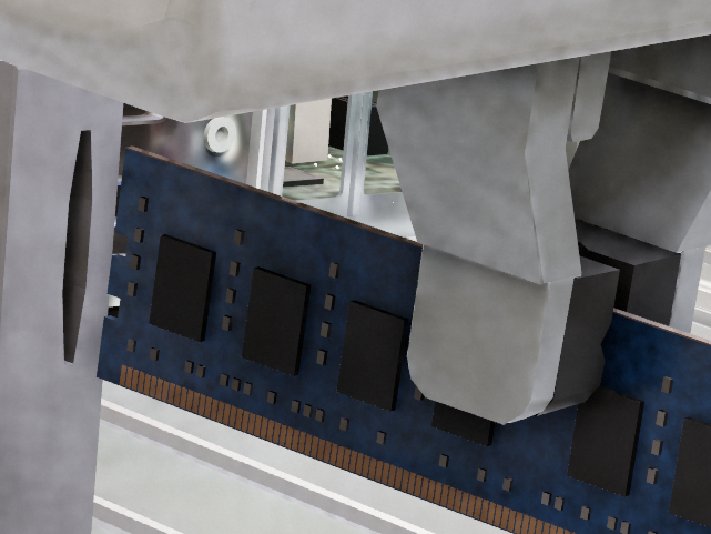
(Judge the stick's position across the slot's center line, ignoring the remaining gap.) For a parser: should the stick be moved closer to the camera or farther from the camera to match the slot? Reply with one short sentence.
It should be moved farther from the camera.

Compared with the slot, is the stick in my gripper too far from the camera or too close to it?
It's too close to the camera.

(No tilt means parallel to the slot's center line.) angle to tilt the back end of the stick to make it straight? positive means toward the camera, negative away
+11°

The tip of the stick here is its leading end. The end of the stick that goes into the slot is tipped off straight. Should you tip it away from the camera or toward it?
away
